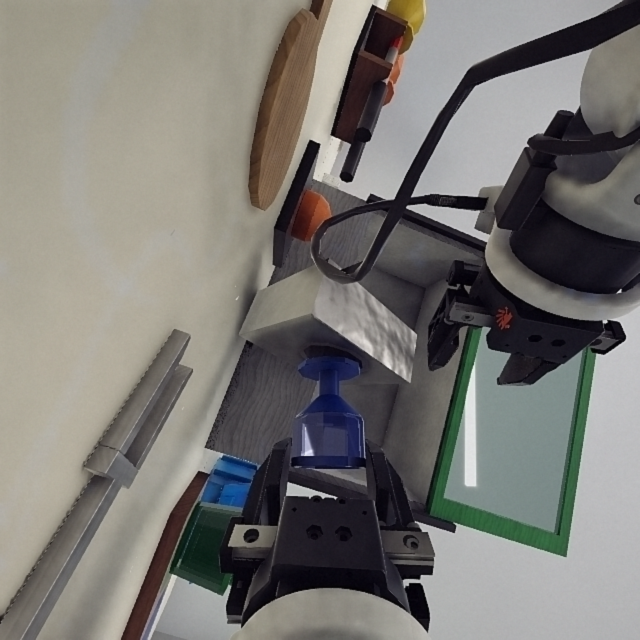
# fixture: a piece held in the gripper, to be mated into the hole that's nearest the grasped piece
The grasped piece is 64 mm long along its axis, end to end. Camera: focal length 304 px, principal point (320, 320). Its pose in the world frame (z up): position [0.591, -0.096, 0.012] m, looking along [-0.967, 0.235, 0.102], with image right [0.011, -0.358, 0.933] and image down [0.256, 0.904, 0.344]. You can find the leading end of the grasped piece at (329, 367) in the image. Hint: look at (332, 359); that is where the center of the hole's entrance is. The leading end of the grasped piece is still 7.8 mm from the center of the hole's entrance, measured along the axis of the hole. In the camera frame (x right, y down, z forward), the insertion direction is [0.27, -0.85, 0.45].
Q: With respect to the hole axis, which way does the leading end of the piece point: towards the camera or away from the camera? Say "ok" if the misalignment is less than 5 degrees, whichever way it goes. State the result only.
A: ok

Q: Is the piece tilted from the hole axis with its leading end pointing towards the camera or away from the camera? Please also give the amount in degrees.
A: Away, 1 degree

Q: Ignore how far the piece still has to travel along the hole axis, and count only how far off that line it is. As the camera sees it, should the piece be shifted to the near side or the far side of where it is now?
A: the far side

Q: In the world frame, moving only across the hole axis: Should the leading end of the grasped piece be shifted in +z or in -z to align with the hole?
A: +z

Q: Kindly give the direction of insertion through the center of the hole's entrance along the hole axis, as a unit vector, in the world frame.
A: [-0.65, -0.76, 0.00]

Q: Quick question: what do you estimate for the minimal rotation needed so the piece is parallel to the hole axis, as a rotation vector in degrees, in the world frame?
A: [-11, 9, 4]

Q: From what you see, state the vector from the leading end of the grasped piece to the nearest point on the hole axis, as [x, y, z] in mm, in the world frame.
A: [-2.4, 2.0, 1.7]

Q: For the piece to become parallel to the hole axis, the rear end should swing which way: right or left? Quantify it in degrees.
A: Left, 14 degrees

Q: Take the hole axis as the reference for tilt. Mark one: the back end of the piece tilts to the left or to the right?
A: right
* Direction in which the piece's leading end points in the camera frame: [0.02, -0.88, 0.47]
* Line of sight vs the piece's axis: 71 degrees
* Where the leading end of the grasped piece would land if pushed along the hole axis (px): (331, 357)
